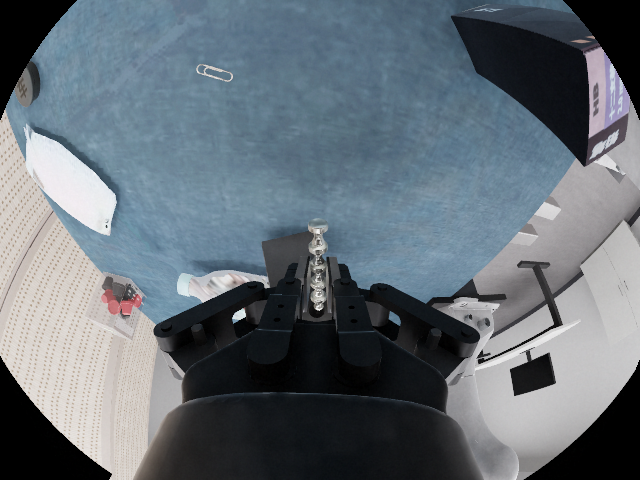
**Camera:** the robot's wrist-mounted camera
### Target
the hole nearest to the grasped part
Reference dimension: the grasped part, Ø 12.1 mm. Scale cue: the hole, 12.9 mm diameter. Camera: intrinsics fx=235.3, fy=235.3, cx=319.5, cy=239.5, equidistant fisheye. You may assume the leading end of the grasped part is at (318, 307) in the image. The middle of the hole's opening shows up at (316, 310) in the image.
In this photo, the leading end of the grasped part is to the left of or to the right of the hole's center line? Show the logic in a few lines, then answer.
Leading end at (318, 307), hole at (316, 310)
Gap along the axis ≈ 2.7 mm
Pushed straight in, it lands at (318, 308)
Its miss has a component of 2.0 px to the right
Scale that way ≈ 1.23 px/mm
Offset = 2.0 / 1.23 = 1.6 mm
So: right

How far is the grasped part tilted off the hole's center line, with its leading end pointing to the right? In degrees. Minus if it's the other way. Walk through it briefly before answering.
Leading end at (318, 307)
50 mm back along its center line: (318, 260)
If it were straight, that would be at (318, 276)
The difference has a component of 0.5 px to the right
At about 1.55 px/mm, that's 0.5 / 1.55 = 0.3 mm
Its rear end leans asin(0.3 / 50) = 0° that way
So: 0

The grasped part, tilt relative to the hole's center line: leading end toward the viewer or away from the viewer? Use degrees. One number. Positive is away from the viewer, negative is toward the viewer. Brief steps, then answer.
If it were straight, the grasped part would be seen about 23° from end-on
It's seen about 39° from end-on
Its rear end leans 39 - 23 = 16° away from the viewer, so its leading end points toward the viewer
So: -16
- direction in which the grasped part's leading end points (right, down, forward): [0.00, 0.82, 0.57]
